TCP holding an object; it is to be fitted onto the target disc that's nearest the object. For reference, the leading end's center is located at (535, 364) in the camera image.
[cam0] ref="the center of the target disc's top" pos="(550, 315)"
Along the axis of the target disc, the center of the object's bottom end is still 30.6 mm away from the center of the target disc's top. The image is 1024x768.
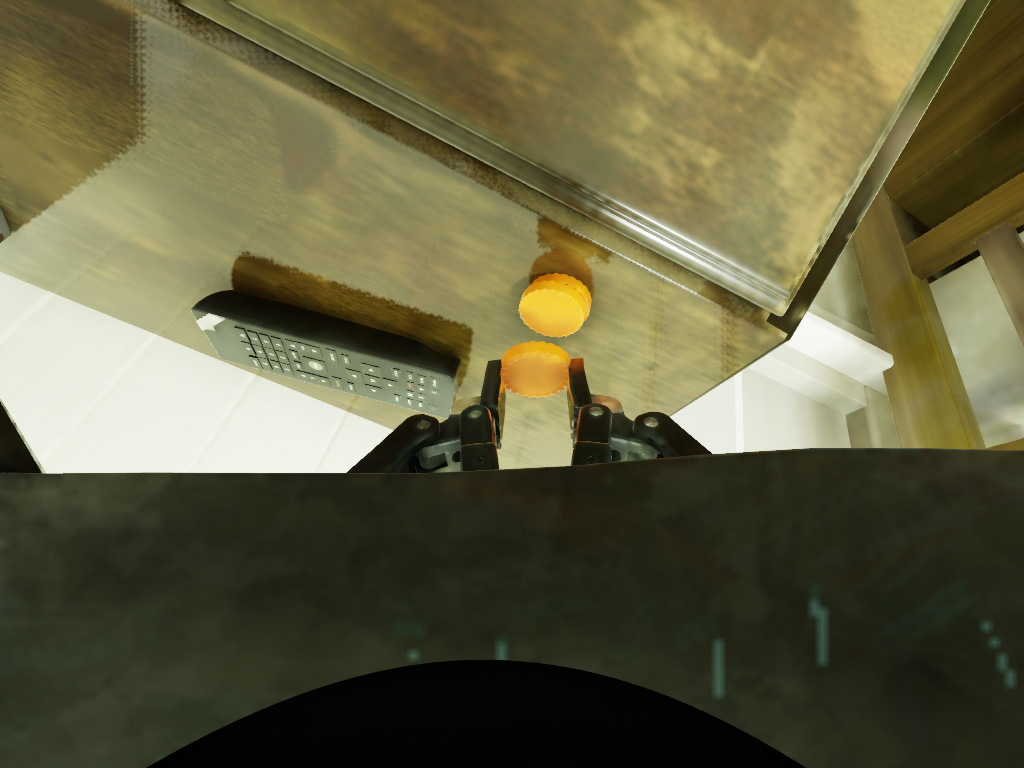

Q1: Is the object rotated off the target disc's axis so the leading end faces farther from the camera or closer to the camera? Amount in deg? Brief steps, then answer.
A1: Leading end at (535, 364)
10 mm back along its center line: (535, 382)
If it were straight, that would be at (530, 382)
The difference has a component of 0.9 px closer to the camera
At about 1.33 px/mm, that's 0.9 / 1.33 = 0.7 mm
Its rear end leans asin(0.7 / 10) = 4° that way, so its leading end points farther from the camera
So: 4° farther

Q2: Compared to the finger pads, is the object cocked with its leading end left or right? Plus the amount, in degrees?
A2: 0°

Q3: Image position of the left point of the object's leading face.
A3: (500, 360)

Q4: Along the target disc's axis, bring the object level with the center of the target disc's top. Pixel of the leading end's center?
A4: (549, 316)
